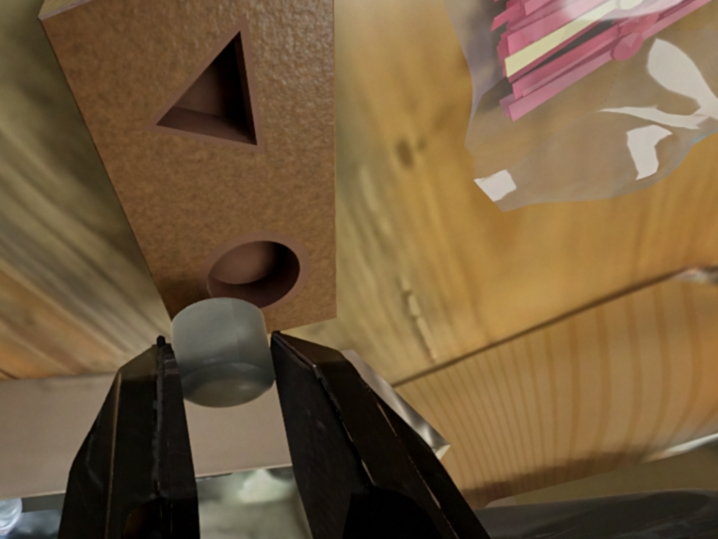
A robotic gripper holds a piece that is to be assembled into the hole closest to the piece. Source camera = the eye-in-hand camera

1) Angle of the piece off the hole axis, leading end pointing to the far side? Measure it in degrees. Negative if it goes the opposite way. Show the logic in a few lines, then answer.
Leading end at [216, 324]
10 mm back along its center line: [221, 361]
If it were straight, that would be at [223, 357]
The difference has a component of 3.6 px to the far side
At about 2.71 px/mm, that's 3.6 / 2.71 = 1.3 mm
Its rear end leans asin(1.3 / 10) = 7° that way, so its leading end points to the near side
=> -7

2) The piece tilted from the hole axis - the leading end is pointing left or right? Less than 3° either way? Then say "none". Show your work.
Leading end at [216, 324]
10 mm back along its center line: [221, 361]
If it were straight, that would be at [223, 357]
The difference has a component of 3.3 px left
At about 4.53 px/mm, that's 3.3 / 4.53 = 0.7 mm
Its rear end leans asin(0.7 / 10) = 4° that way, so its leading end points right
=> right
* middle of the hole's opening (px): [253, 278]
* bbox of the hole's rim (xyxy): [207, 240, 300, 310]
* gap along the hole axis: 13.2 mm
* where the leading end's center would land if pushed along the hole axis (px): [209, 285]
